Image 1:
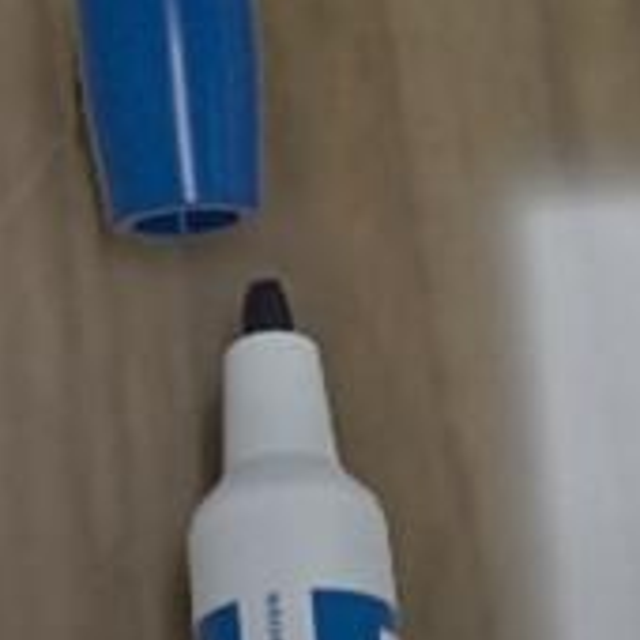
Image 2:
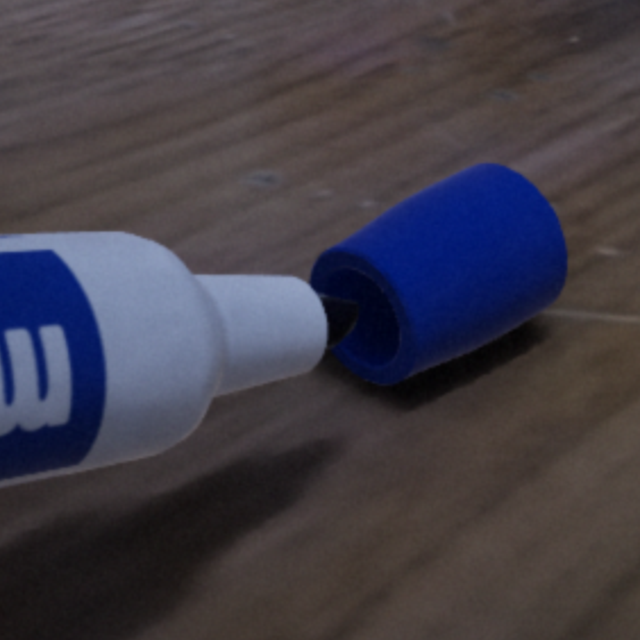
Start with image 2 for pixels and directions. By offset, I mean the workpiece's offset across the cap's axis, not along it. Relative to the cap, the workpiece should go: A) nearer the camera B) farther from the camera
B

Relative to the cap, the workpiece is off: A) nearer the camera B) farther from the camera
A

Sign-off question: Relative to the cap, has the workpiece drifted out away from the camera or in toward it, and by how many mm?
In toward the camera, 8 mm

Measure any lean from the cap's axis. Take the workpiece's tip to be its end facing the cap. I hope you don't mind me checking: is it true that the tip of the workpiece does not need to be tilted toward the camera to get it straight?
No

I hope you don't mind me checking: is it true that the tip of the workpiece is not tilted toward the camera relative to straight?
Yes

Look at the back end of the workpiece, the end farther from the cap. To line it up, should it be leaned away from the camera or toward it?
Away

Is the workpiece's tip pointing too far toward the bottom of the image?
Yes

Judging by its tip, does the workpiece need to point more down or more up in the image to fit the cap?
up
